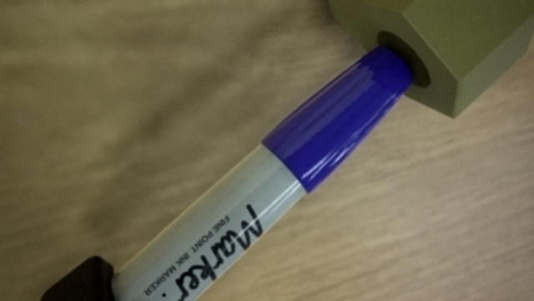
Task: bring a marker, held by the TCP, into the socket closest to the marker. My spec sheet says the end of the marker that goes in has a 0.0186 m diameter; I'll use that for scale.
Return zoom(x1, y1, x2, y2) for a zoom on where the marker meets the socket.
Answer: zoom(200, 0, 470, 270)
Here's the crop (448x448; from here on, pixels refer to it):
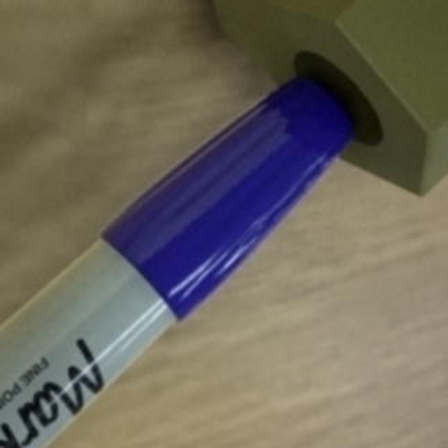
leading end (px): (321,109)
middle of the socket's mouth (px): (337,99)
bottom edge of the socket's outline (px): (378,144)
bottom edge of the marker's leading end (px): (351,141)
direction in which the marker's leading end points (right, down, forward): [0.73, -0.67, 0.10]

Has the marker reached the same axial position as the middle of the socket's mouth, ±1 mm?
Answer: yes
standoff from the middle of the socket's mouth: 0.001 m
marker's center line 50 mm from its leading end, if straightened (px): (110,298)
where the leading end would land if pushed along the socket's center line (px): (324,106)

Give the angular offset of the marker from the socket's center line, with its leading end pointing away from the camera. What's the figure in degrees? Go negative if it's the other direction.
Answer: 1

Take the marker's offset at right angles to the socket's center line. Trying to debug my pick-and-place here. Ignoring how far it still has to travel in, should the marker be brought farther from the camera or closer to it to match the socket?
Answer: Closer

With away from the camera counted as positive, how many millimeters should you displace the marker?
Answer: -7 mm
